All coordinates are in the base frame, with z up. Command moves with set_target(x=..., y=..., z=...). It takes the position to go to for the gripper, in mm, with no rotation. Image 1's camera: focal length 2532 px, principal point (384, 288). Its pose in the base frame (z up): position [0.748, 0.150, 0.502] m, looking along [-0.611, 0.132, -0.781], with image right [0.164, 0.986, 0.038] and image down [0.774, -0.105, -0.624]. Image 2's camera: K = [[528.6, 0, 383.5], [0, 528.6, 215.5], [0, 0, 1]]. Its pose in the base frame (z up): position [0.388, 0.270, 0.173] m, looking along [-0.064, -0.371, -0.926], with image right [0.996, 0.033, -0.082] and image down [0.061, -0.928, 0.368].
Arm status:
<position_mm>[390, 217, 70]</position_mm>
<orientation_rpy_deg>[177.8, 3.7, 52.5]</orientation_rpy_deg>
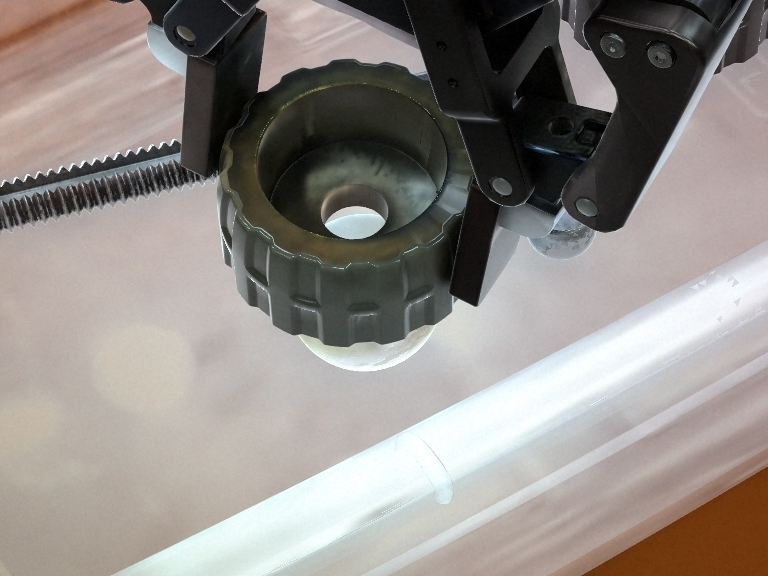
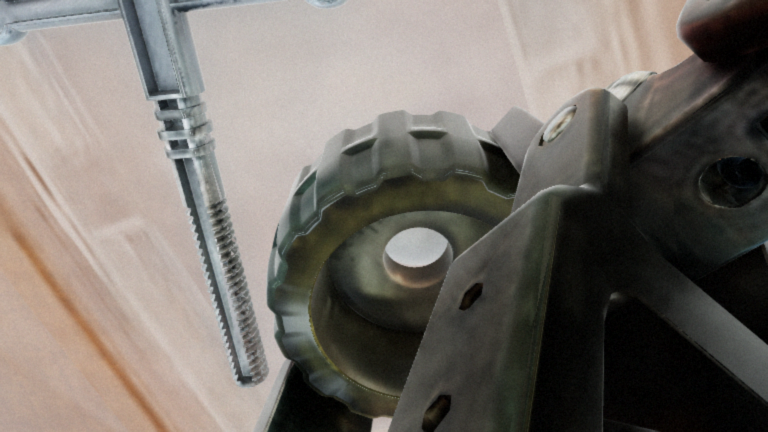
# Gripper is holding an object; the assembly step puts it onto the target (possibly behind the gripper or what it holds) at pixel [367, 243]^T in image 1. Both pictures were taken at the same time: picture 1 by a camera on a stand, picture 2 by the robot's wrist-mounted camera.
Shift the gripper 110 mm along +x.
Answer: set_target(x=500, y=217, z=70)

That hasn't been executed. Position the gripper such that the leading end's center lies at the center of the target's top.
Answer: set_target(x=390, y=220, z=67)
